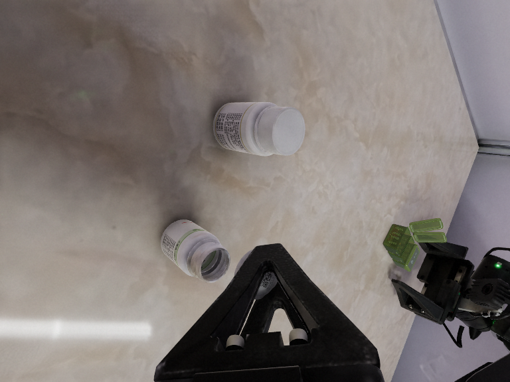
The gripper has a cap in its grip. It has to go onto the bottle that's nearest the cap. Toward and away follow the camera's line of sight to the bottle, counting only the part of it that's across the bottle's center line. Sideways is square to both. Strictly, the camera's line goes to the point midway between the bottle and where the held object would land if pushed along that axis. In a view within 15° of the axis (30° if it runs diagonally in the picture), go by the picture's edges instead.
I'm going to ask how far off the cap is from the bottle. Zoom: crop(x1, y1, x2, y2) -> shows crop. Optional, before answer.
crop(190, 220, 300, 330)
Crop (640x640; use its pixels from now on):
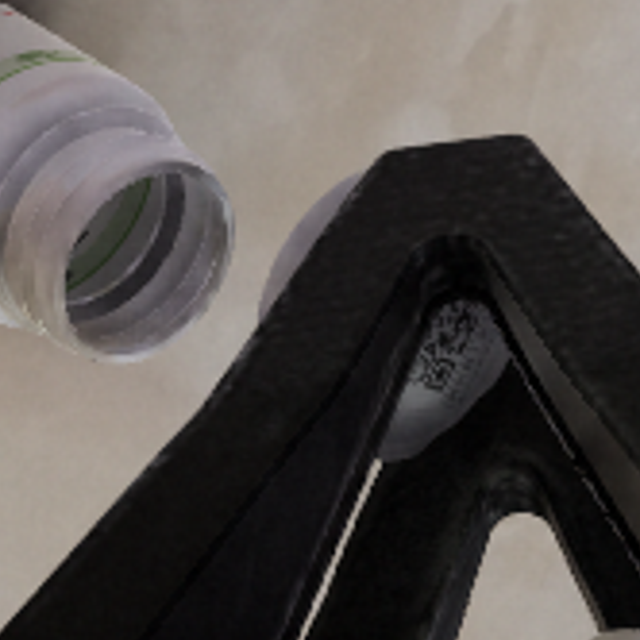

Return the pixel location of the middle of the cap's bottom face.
(358, 284)

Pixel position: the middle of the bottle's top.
(148, 264)

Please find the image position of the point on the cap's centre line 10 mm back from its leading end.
(428, 331)

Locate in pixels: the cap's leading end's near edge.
(289, 231)

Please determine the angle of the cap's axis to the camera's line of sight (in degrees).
52 degrees

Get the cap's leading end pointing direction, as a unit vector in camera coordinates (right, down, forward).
[-0.67, -0.26, 0.70]

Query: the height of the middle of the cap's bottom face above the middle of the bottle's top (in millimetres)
18.6 mm

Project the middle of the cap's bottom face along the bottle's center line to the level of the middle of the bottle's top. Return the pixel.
(248, 211)

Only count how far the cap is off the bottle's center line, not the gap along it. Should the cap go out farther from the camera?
No

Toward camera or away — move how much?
7.5 mm toward the camera.

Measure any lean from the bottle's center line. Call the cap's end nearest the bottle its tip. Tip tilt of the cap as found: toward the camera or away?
As found, the tip is tilted 4° toward the camera.

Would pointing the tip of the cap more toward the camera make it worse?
Yes

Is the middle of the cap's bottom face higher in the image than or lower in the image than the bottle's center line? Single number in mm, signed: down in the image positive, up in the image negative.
-10.2

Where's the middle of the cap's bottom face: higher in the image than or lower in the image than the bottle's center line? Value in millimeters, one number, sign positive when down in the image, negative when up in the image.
-10.2
